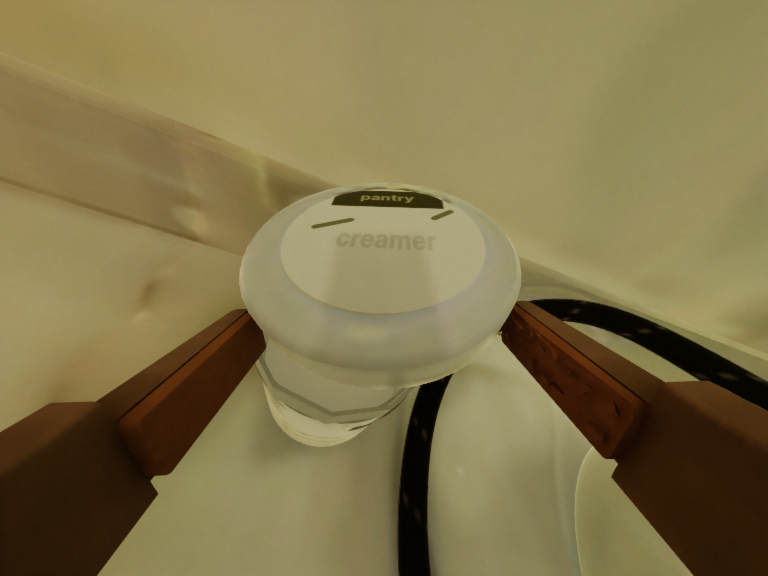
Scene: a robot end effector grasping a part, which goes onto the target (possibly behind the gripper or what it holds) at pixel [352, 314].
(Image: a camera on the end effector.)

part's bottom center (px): (382, 271)
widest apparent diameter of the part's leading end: 244 px
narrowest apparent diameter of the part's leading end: 178 px
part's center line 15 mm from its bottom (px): (381, 239)
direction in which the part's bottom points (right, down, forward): [0.01, 0.67, 0.75]
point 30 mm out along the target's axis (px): (372, 268)
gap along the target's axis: 25.1 mm
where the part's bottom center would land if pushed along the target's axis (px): (364, 308)
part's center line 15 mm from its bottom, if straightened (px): (397, 242)

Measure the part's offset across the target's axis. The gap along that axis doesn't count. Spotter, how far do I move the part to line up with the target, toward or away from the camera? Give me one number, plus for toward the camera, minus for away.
+6.0 mm

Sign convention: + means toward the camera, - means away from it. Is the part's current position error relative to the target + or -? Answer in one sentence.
The error is -.

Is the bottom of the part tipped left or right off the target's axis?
right

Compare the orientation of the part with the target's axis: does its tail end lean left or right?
left

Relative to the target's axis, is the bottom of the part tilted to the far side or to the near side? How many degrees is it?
far side, 6°

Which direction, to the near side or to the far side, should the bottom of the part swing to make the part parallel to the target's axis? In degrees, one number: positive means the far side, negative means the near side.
-6

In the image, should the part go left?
Yes

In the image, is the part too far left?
No
